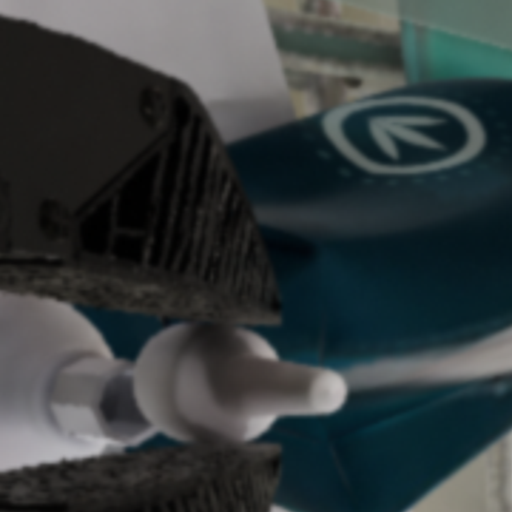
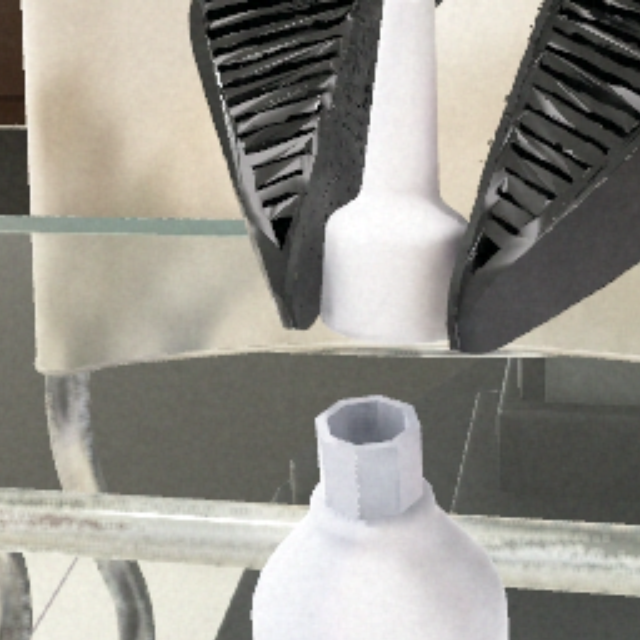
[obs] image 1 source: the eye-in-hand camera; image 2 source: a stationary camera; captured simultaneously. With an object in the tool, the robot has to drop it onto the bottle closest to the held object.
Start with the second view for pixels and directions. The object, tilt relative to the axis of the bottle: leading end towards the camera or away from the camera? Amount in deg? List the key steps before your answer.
If it were straight, the object would be seen about 63° from end-on
It's seen about 75° from end-on
Its tail end leans 75 - 63 = 12° away from the camera, so its leading end points towards the camera
Answer: towards, 12°
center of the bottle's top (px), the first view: (130, 403)
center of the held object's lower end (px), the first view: (190, 382)
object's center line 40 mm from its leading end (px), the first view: (321, 390)
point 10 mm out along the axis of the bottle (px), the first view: (169, 407)
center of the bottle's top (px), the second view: (367, 422)
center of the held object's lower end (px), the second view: (393, 326)
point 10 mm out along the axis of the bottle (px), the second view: (363, 358)
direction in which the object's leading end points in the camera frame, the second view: [-0.03, 0.95, 0.32]
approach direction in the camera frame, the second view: [0.07, 0.86, 0.50]
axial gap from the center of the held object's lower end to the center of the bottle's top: 15.3 mm
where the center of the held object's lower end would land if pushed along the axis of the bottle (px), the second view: (398, 425)
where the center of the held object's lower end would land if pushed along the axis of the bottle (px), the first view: (130, 377)
